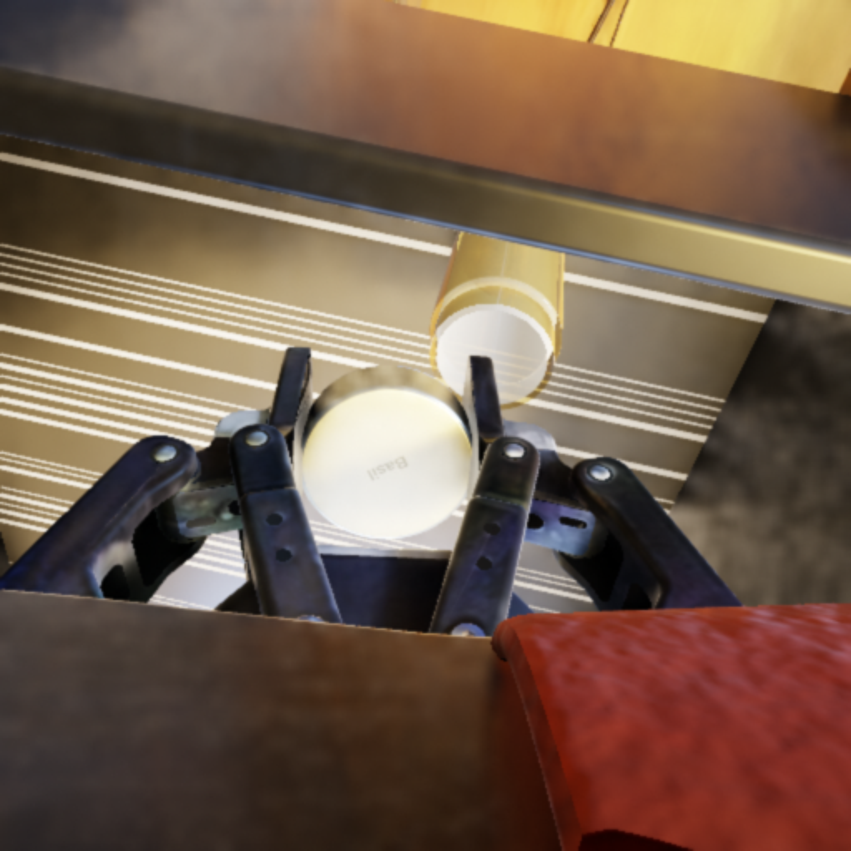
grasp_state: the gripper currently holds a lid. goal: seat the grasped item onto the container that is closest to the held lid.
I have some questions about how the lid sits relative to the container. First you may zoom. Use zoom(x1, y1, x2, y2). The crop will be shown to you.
zoom(240, 170, 640, 570)
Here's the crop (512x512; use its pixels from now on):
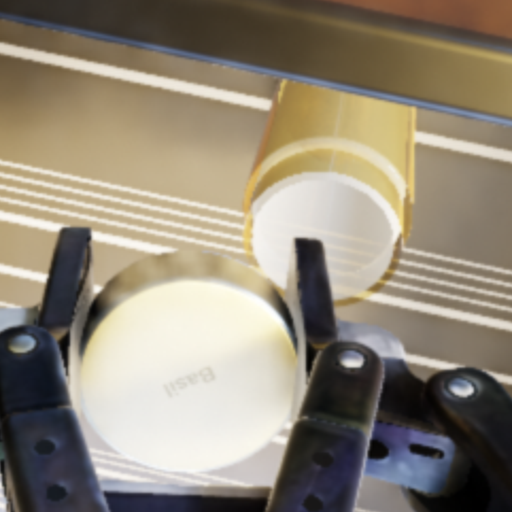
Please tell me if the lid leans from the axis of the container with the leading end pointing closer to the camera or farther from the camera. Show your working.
If it were straight, the lid would be seen about 40° from end-on
It's seen about 29° from end-on
Its rear end leans 40 - 29 = 11° closer to the camera, so its leading end points farther from the camera
Answer: Farther
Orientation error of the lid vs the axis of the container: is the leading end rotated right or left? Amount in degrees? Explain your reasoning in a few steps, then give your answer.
Leading end at (188, 348)
10 mm back along its center line: (189, 373)
If it were straight, that would be at (179, 380)
The difference has a component of 8.8 px right
At about 5.09 px/mm, that's 8.8 / 5.09 = 1.7 mm
Its rear end leans asin(1.7 / 10) = 10° that way, so its leading end points left
Answer: 10° left
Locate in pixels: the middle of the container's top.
(325, 218)
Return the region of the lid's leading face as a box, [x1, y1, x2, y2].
[80, 248, 296, 438]
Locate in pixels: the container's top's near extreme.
(345, 145)
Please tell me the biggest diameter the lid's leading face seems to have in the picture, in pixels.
216
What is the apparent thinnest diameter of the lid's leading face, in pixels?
189
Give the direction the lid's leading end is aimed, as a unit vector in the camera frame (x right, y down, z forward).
[-0.05, -0.46, 0.89]
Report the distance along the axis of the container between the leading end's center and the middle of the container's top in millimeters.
60.7 mm
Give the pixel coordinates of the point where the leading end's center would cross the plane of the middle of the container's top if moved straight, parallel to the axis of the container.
(235, 201)
